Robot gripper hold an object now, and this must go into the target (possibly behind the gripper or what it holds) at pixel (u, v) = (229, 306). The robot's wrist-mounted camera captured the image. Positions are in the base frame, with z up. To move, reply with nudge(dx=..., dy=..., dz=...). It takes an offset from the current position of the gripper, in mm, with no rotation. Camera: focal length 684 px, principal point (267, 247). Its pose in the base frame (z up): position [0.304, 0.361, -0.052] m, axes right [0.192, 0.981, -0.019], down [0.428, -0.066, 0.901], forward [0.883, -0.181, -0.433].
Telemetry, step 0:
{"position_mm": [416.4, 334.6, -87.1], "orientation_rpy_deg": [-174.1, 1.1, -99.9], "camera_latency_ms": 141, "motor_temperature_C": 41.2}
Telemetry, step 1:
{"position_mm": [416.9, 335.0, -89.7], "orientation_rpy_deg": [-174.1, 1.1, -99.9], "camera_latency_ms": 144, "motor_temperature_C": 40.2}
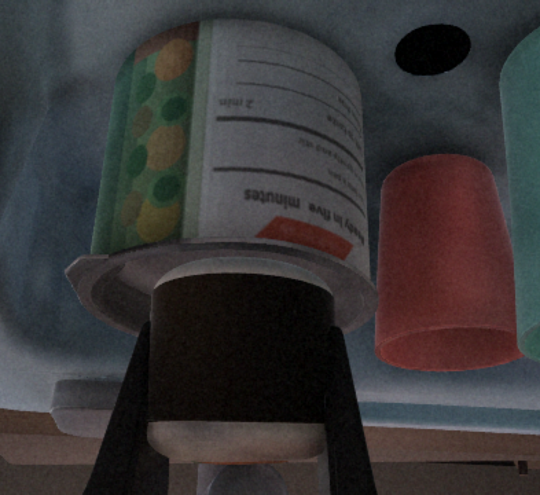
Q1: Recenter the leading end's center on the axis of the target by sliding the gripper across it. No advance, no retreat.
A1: nudge(dx=27.5, dy=-9.9, dz=0.0)

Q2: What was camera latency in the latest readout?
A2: 144 ms
